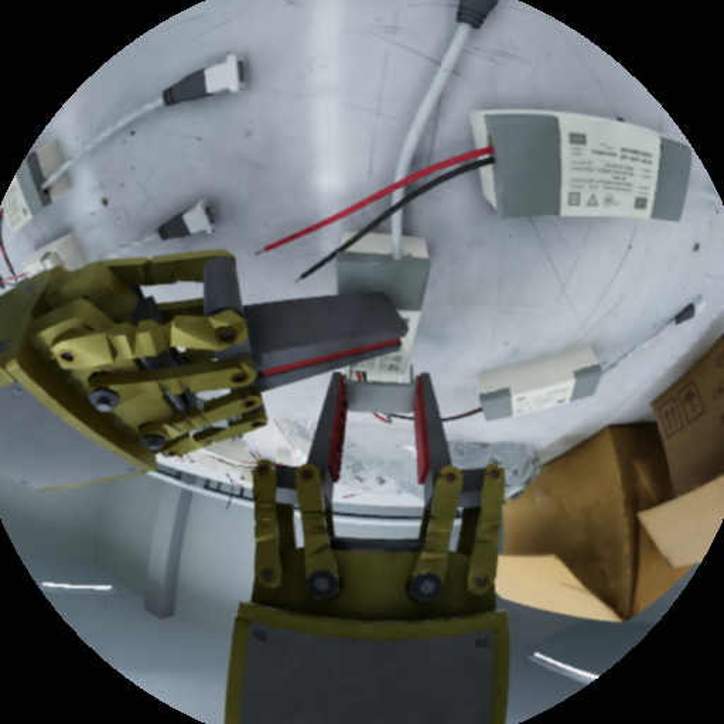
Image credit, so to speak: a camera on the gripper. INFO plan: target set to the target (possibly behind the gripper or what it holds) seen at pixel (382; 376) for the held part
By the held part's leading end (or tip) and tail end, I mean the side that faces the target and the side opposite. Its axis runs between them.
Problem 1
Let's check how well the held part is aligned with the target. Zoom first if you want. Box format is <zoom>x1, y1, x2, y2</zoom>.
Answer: <zoom>330, 330, 480, 480</zoom>
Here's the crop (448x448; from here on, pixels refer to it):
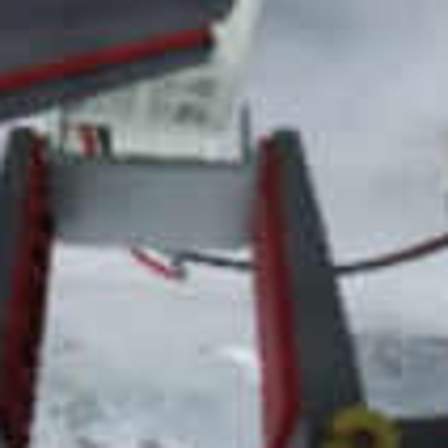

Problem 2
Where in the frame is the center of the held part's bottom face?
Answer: [155, 140]

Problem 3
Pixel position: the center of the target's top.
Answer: [158, 139]

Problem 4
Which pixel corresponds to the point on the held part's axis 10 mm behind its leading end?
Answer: [153, 178]

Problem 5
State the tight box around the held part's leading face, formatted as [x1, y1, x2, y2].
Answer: [63, 99, 248, 178]

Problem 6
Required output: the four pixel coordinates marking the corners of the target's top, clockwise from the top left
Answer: [112, 118], [209, 126], [201, 158], [110, 151]

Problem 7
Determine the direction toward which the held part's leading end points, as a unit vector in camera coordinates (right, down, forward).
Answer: [0.08, -0.69, 0.72]

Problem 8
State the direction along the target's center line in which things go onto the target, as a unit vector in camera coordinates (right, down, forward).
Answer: [0.08, -0.81, 0.59]

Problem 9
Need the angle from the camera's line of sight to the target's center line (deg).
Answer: 57

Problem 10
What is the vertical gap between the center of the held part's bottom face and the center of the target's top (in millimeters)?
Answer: 6

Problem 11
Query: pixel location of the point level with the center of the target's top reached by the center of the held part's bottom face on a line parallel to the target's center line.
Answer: [156, 115]

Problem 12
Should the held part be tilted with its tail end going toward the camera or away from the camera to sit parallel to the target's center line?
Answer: away

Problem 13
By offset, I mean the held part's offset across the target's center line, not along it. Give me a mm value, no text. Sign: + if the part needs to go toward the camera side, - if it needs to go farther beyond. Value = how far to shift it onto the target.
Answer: -9

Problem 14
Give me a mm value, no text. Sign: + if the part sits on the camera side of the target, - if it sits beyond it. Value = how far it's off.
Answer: 9

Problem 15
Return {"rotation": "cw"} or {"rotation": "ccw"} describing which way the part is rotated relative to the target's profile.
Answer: {"rotation": "ccw"}

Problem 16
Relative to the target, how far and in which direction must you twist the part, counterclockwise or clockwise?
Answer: Twist it 4° clockwise.

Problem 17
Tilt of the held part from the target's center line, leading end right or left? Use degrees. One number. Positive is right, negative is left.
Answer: -1
